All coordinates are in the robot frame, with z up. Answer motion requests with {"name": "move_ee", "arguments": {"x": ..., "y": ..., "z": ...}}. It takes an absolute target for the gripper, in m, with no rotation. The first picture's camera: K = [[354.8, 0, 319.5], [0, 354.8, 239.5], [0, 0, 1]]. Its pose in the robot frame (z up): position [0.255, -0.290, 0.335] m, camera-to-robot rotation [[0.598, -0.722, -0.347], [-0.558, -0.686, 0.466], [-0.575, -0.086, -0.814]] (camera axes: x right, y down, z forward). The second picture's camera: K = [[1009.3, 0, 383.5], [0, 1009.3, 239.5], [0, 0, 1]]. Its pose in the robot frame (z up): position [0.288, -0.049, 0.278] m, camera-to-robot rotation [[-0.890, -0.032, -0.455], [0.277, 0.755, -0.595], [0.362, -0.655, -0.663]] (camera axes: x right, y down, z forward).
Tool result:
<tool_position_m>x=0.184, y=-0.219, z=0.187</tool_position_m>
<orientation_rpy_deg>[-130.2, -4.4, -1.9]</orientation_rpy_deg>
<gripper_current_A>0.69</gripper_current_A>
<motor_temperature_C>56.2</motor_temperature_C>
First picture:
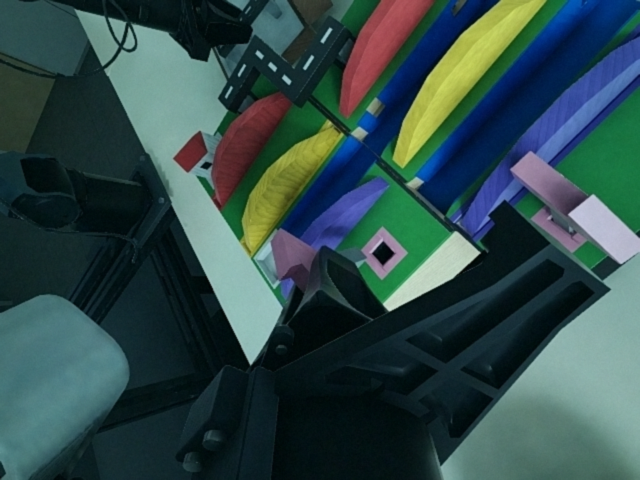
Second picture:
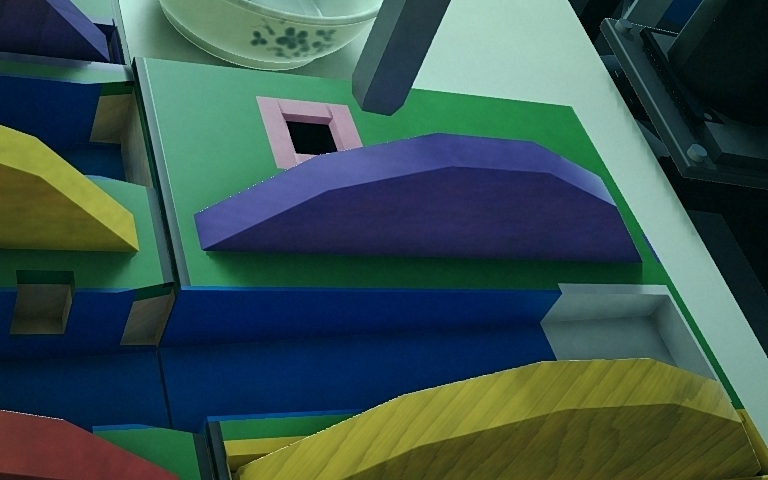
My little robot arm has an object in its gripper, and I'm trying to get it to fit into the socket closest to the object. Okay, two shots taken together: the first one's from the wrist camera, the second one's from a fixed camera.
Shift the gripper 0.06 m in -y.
{"name": "move_ee", "arguments": {"x": 0.184, "y": -0.279, "z": 0.187}}
